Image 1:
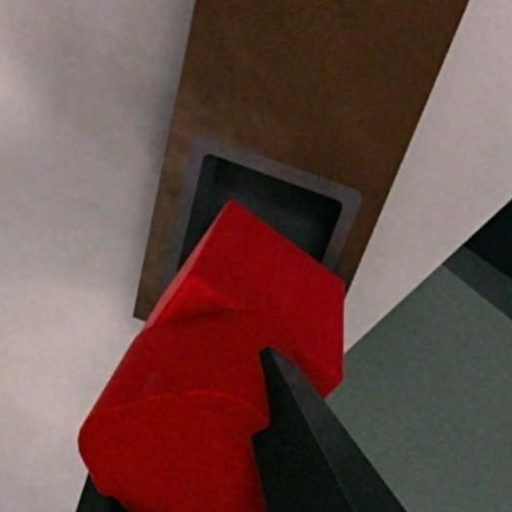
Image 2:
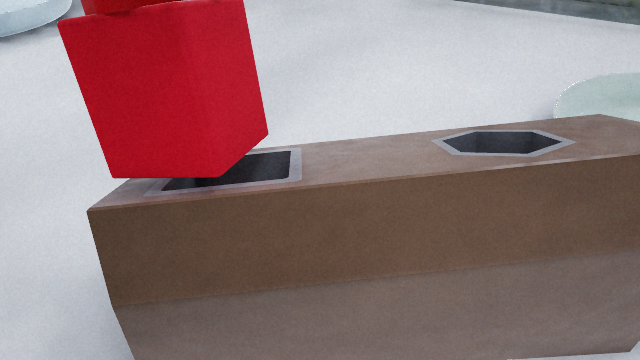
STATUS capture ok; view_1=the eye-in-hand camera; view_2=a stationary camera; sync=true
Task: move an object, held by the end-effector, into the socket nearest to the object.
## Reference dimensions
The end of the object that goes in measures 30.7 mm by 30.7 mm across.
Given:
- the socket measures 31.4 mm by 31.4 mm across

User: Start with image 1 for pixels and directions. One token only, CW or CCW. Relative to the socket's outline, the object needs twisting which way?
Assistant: CCW
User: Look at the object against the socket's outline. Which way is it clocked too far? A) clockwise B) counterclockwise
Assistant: A
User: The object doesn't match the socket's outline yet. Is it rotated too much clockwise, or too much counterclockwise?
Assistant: It's rotated too much clockwise.
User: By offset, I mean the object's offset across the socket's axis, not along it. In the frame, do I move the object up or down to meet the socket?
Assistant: up
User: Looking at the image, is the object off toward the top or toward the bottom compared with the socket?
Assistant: It's off toward the bottom of the image.
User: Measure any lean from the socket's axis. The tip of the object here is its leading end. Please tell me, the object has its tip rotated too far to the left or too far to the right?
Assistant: Too far to the left.
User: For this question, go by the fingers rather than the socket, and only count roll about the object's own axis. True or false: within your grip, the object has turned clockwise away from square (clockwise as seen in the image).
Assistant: False
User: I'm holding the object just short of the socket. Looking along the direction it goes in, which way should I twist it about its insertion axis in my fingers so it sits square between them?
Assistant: Clockwise
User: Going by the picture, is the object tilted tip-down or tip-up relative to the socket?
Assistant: tip-up
